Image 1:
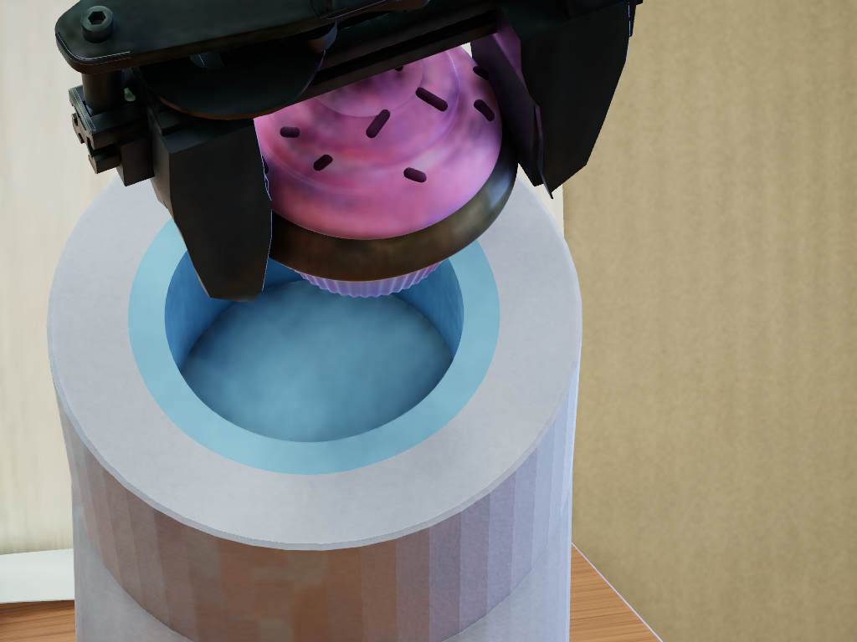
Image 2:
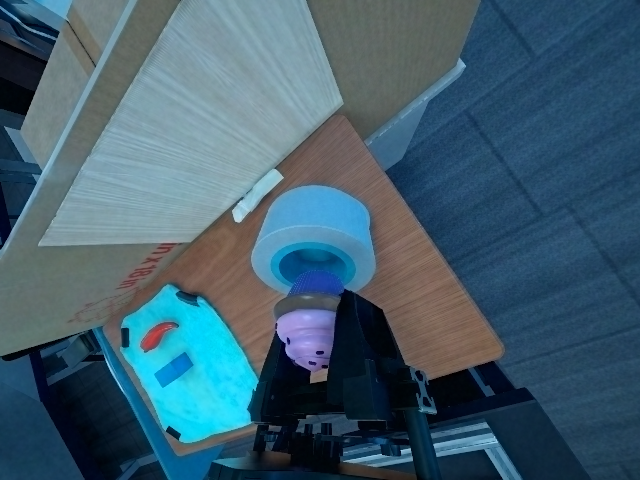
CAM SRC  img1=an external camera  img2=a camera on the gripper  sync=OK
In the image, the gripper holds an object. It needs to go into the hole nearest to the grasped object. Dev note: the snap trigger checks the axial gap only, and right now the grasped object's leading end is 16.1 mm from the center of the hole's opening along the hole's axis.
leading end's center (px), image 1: [364, 227]
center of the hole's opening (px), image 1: [314, 312]
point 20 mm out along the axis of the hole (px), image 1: [311, 250]
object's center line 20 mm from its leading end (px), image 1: [363, 160]
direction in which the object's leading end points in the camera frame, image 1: [-0.01, 0.54, 0.84]
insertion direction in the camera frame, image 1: [0.00, 0.53, 0.85]
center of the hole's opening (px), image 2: [313, 271]
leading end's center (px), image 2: [318, 282]
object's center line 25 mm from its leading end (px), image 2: [317, 319]
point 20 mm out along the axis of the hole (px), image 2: [311, 295]
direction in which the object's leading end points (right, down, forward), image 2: [0.04, -0.70, 0.71]
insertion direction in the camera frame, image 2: [0.05, -0.71, 0.70]
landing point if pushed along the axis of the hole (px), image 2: [320, 263]
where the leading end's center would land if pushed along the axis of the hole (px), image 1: [366, 277]
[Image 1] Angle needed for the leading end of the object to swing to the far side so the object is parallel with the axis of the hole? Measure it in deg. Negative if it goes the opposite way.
1
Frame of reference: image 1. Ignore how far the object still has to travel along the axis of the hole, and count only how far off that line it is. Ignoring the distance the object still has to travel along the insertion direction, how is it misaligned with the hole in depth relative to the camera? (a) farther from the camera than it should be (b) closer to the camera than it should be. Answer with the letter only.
a
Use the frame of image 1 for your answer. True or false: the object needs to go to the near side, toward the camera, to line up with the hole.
True
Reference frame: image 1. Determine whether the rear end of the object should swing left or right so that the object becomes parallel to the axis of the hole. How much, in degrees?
left, 1 deg
